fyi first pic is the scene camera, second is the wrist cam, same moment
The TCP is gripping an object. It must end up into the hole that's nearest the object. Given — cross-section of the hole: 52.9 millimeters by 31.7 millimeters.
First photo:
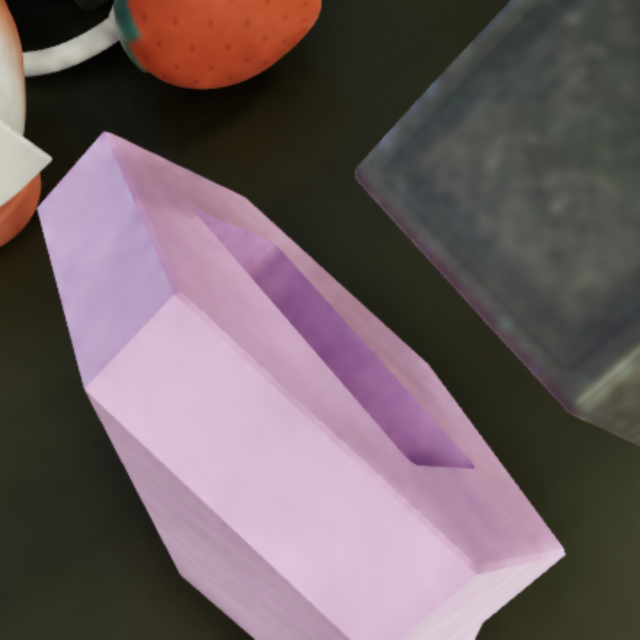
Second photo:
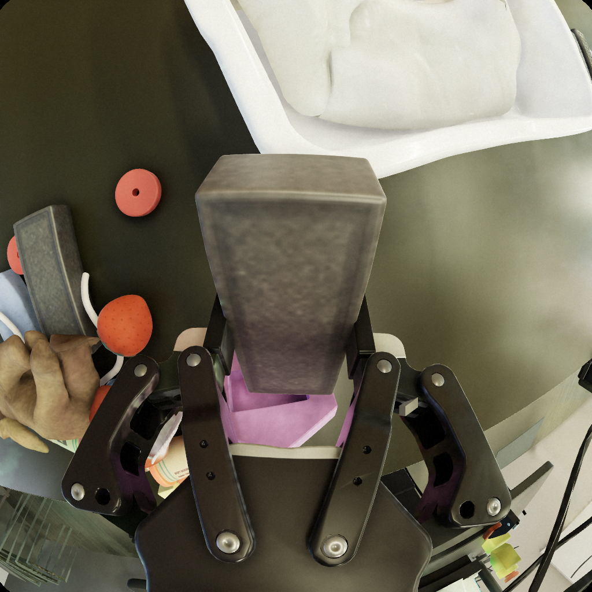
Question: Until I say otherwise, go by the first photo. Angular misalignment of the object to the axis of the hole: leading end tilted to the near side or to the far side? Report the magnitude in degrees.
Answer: Far side, 3.4°
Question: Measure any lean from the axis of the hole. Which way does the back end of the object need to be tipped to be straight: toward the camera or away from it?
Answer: The back end needs to be tipped away from the camera.
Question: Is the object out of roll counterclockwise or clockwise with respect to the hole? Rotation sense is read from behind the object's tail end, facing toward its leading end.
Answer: Clockwise
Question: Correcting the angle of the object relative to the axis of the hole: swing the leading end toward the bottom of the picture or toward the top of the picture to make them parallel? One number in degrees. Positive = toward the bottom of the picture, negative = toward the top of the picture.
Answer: -0.9
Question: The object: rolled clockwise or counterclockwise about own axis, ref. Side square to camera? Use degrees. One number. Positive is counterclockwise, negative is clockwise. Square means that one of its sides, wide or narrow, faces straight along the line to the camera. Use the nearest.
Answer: -28.5
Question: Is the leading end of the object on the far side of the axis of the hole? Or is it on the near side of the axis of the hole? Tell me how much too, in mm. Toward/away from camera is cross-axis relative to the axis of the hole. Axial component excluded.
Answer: Near side, 10.3 mm
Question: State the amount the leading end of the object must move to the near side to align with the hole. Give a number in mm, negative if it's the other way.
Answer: -10.3
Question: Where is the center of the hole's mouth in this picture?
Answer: x=332, y=336
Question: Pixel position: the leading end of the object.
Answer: x=494, y=310
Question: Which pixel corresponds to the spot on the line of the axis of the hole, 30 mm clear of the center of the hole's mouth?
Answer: x=471, y=201
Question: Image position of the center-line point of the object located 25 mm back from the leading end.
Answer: x=630, y=180
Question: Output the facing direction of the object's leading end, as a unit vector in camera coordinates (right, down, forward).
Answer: [-0.60, 0.73, 0.33]
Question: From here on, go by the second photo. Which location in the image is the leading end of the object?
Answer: x=291, y=373
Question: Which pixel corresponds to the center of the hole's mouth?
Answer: x=266, y=385
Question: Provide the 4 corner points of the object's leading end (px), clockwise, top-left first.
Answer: x=252, y=352, x=330, y=354, x=332, y=395, x=248, y=393
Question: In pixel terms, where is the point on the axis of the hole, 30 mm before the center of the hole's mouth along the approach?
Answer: x=262, y=362
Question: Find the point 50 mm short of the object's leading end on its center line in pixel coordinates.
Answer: x=291, y=325
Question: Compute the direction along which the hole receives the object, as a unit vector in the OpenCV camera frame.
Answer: [0.00, 0.71, 0.70]
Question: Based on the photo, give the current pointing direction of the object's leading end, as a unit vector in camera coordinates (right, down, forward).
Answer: [-0.02, 0.67, 0.74]
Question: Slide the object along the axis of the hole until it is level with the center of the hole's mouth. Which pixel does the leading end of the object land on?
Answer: x=291, y=389
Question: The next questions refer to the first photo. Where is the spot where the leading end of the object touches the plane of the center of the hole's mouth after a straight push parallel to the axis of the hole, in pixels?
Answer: x=386, y=410
